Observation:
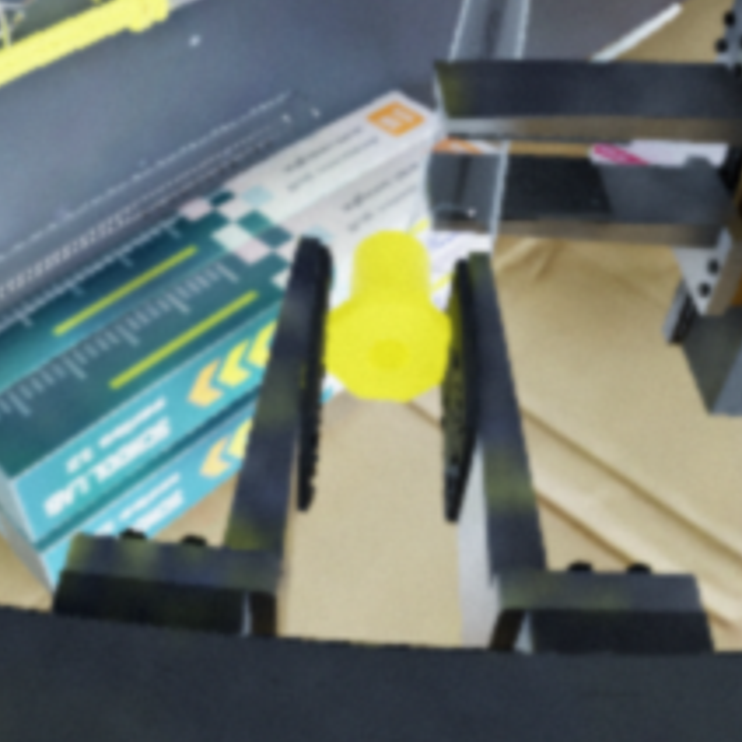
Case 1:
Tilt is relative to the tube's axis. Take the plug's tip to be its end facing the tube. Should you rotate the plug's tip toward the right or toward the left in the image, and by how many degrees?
Toward the right, 8°

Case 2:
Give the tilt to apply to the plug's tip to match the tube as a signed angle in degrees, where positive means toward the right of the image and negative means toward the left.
+8°

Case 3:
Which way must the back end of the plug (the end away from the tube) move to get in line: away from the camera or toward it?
Away from the camera

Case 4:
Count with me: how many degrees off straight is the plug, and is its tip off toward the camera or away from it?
5 degrees, away from the camera.

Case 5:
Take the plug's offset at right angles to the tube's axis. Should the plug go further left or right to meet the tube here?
right
